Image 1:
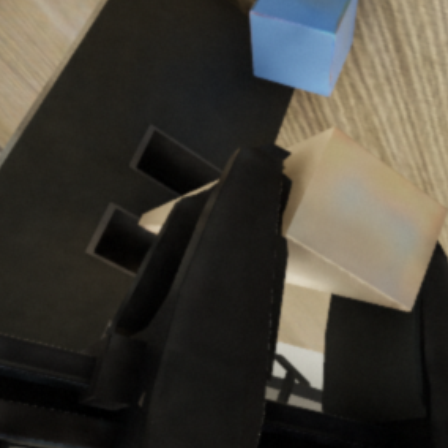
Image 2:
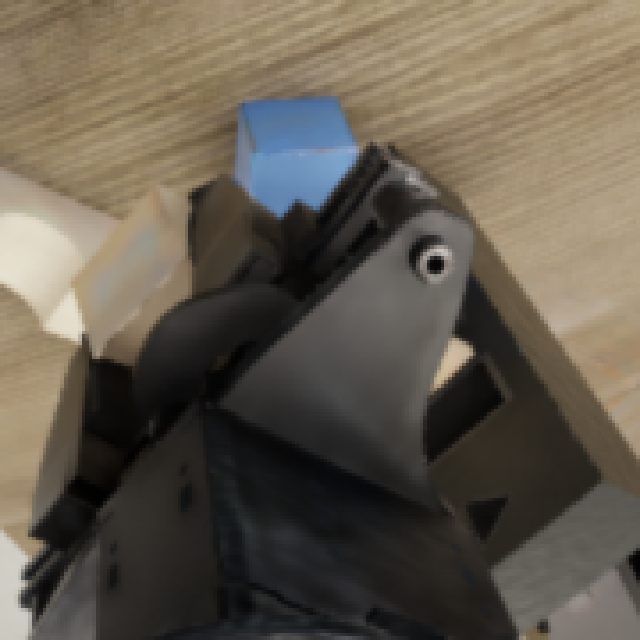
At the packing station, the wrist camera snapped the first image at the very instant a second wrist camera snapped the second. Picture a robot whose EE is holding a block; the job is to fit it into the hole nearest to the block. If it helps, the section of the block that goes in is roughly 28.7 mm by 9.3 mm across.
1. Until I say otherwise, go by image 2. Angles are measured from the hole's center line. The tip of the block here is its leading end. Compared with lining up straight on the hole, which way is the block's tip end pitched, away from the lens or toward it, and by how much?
Away from the lens, 4.7°
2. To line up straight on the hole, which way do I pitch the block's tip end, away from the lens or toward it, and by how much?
Toward the lens, 4.7°
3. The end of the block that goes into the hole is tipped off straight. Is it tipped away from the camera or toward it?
away
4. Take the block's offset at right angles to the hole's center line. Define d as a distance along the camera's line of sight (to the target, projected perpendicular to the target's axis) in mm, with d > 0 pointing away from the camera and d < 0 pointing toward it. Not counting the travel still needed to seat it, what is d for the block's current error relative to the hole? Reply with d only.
4
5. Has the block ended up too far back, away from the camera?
Yes
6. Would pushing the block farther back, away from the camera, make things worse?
Yes
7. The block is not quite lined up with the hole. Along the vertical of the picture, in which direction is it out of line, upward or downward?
Upward
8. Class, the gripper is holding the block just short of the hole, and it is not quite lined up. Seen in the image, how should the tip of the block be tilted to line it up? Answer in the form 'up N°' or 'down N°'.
down 7.1°
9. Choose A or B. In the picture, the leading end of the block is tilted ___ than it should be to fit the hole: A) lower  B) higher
B
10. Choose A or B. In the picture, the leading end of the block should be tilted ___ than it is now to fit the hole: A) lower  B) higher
A
